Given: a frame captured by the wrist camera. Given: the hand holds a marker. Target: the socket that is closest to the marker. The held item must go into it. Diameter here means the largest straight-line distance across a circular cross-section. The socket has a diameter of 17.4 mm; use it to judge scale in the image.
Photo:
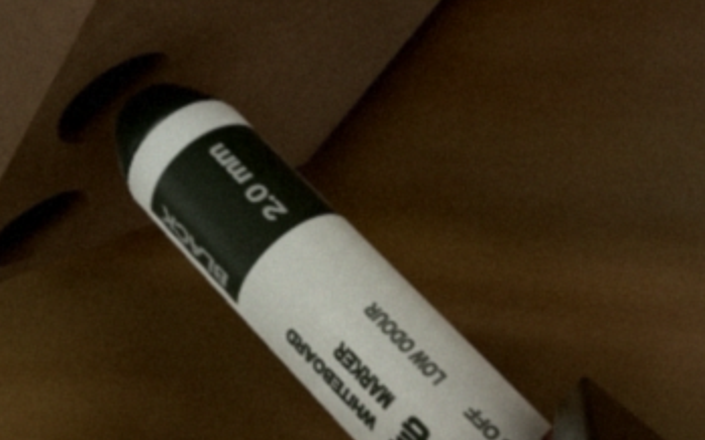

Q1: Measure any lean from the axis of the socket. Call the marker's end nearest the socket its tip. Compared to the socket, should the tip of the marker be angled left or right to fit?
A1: Right.
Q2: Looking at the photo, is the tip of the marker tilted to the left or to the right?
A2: To the left.
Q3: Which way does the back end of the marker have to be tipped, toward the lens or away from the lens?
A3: Away from the lens
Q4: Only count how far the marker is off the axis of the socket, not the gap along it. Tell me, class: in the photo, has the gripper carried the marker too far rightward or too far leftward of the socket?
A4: It has carried it too far rightward.
